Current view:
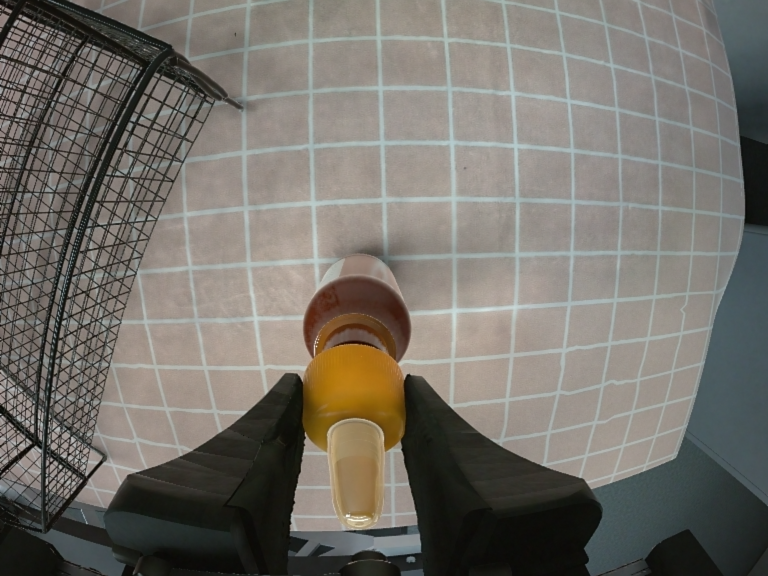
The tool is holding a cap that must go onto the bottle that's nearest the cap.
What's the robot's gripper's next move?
Swing the cap's tail end 16 deg toward the viewer, pivoting on its leading end. Then push it straight on.
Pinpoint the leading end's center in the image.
(353, 383)
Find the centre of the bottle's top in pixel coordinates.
(355, 374)
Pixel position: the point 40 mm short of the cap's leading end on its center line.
(354, 491)
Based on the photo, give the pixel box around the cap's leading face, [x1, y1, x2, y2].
[303, 343, 403, 417]
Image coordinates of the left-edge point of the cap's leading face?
(303, 381)
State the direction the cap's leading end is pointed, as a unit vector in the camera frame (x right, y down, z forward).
[-0.06, -0.47, 0.88]
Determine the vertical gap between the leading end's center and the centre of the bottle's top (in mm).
6.3 mm
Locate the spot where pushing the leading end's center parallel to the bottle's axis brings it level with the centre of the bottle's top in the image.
(353, 375)
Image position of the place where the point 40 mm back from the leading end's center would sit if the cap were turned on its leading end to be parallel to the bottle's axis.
(350, 461)
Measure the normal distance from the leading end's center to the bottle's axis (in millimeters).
0.4 mm
